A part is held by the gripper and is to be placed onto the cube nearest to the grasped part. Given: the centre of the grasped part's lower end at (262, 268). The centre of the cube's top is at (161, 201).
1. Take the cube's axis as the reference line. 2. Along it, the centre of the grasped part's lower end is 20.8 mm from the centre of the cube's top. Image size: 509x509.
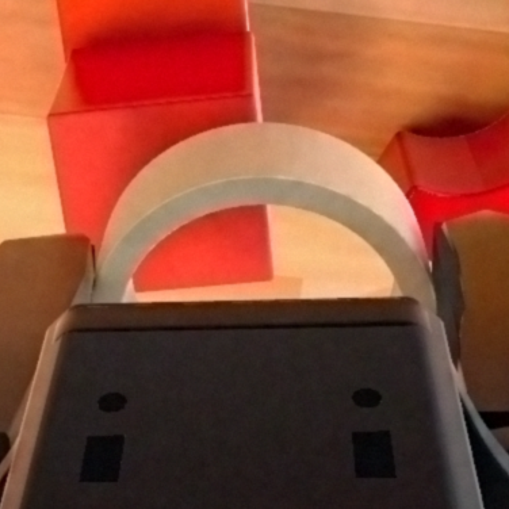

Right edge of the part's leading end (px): (423, 279)
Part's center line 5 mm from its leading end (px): (262, 289)
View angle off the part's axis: 30°
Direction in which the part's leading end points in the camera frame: [0.04, -0.43, 0.90]
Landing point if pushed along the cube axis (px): (260, 199)
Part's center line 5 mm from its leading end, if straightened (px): (262, 287)
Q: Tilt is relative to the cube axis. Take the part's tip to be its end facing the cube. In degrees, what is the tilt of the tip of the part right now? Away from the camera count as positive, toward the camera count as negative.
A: -2°
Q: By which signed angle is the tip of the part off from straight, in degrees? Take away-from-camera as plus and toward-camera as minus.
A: -2°
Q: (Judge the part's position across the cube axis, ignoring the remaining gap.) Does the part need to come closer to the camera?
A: No.
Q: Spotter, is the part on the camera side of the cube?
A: Yes
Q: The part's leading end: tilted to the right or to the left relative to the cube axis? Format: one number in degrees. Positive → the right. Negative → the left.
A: 0
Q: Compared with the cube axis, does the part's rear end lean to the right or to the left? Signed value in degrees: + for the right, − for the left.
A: 0
